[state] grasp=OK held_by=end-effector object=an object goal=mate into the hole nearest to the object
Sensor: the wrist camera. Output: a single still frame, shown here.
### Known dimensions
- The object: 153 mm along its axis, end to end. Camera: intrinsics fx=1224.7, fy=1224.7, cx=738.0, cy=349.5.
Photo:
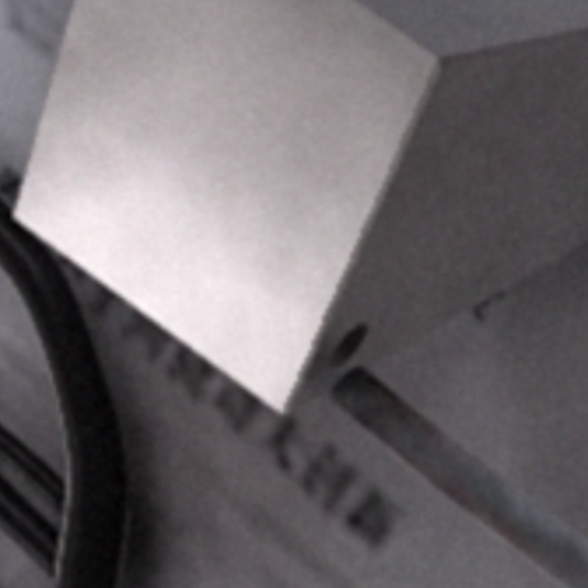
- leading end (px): (345, 382)
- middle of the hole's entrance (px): (349, 345)
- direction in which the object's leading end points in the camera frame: [-0.80, -0.59, 0.13]
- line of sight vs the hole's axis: 71 degrees
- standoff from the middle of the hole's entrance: 0.0013 m
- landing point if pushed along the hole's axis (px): (335, 375)
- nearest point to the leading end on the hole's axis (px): (359, 353)
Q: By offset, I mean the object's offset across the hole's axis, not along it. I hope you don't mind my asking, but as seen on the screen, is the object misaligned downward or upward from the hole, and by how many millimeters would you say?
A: Downward, 3.2 mm
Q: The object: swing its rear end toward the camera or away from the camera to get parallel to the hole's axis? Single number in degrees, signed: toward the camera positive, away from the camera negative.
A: -3
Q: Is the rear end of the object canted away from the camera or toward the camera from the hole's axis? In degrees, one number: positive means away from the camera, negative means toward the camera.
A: -3
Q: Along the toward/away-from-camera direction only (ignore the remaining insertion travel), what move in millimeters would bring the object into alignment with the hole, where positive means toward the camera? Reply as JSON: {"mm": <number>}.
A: {"mm": 2.5}
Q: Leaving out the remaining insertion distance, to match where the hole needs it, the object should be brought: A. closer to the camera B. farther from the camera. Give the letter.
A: A
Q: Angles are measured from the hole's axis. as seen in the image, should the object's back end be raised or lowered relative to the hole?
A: it should be raised.
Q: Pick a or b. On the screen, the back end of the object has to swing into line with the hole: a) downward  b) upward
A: b
